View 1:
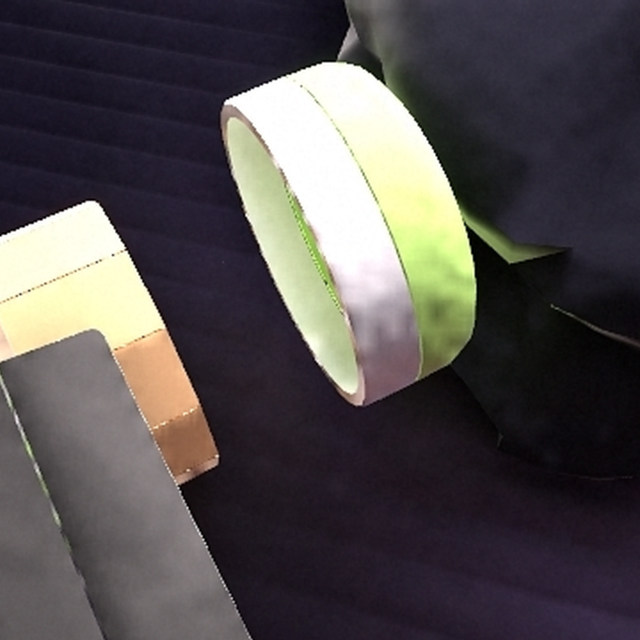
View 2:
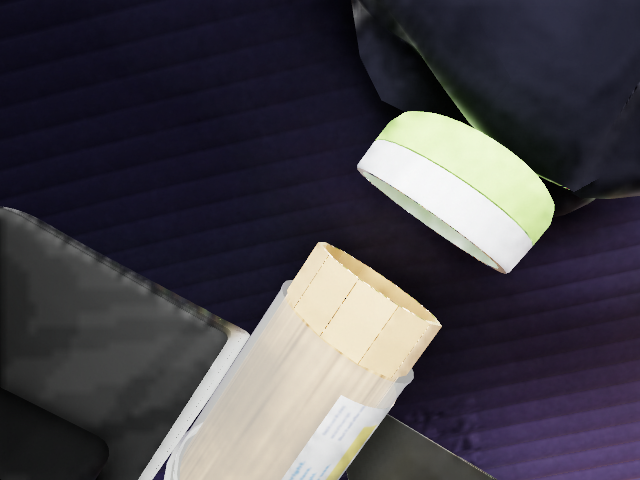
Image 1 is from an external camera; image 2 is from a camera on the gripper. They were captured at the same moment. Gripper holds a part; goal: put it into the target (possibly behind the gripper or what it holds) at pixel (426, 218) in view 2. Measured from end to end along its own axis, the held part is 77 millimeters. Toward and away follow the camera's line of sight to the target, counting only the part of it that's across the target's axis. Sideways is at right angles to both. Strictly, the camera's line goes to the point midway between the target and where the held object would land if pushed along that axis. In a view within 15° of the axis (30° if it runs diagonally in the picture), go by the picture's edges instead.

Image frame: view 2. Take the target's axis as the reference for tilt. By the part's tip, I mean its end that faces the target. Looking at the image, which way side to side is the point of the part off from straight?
Left

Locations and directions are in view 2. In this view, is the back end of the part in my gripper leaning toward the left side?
No

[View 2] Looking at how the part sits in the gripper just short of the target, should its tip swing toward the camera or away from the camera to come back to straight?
Its tip should swing 3° toward the camera.

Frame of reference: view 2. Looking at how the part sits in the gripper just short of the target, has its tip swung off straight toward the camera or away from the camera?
Its tip has swung 3° away from the camera.

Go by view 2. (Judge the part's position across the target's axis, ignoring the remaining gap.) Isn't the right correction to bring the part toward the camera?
Yes

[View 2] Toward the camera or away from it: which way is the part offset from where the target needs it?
Away

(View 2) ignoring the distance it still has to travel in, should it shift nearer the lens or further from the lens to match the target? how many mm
nearer the lens, 2 mm
